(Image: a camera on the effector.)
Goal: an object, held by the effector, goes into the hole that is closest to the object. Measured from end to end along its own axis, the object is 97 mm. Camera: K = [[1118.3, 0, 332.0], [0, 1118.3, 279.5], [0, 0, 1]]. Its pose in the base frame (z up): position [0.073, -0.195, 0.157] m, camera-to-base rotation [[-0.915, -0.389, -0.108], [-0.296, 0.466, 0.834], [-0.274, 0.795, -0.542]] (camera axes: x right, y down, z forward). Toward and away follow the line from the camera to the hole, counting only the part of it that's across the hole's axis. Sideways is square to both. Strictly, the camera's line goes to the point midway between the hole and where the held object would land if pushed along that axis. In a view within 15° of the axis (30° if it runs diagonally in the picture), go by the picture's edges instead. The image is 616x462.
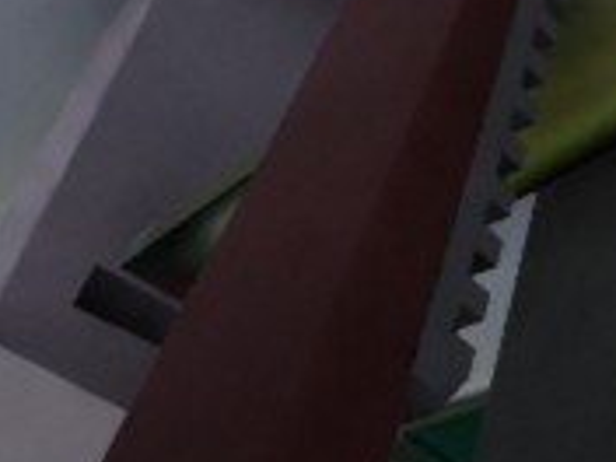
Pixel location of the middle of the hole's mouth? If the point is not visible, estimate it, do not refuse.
(157, 325)
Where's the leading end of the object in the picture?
(188, 296)
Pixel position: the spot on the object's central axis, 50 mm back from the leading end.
(547, 70)
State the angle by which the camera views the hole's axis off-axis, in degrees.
31°
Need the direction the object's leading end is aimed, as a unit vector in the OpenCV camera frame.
[-0.68, 0.39, 0.62]
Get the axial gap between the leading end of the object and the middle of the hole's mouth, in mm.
8.6 mm
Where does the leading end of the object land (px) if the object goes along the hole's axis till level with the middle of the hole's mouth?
(156, 320)
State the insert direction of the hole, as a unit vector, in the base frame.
[0.28, 0.96, 0.00]
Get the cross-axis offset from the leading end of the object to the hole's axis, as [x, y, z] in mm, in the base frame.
[-0.3, 0.1, 0.6]
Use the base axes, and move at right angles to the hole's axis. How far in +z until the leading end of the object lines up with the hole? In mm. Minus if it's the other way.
+0.6
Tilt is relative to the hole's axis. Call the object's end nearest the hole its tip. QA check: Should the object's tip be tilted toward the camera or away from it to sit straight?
The tip should be tilted 12° away from the camera.
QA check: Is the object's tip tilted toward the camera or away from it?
The tip is tilted 12° toward the camera.
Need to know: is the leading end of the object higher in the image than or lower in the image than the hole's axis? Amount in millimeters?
Higher, 0.6 mm
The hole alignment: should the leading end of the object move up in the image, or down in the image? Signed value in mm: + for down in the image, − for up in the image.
+0.6
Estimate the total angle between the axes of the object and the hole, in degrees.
12°
